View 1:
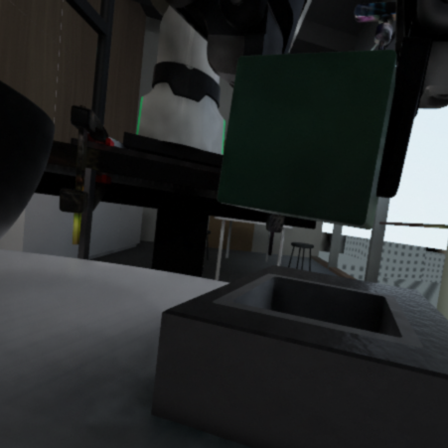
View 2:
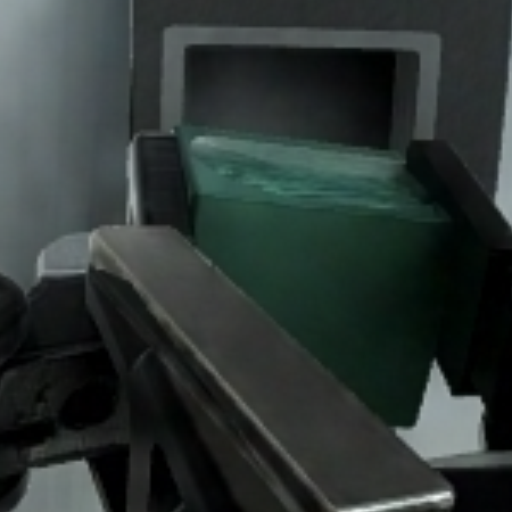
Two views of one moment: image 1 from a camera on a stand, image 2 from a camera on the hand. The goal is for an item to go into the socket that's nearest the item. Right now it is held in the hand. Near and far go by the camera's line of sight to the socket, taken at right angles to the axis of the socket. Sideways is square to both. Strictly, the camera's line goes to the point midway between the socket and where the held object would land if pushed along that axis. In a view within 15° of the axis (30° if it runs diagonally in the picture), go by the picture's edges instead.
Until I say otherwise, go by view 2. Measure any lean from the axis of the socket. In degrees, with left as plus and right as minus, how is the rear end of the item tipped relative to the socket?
-2°
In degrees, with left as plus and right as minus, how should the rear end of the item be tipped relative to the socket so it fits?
+2°
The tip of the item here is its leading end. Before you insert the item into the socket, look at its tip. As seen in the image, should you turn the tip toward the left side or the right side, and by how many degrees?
The right side, 2 degrees
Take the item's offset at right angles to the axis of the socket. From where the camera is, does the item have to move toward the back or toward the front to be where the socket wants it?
front
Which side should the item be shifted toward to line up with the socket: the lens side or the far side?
the lens side
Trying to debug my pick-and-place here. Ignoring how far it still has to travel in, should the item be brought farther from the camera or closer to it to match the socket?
Closer
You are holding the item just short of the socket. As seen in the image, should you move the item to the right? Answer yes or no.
Yes
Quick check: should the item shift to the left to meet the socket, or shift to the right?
It should shift to the right.
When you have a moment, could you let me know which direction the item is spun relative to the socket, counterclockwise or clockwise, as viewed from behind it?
Clockwise
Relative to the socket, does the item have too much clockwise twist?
Yes.
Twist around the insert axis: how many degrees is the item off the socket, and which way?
7°, clockwise
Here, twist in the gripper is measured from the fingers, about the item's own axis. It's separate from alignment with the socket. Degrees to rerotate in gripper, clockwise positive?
-6°
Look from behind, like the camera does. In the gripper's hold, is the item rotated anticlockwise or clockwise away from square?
It's rotated clockwise by 6 degrees.
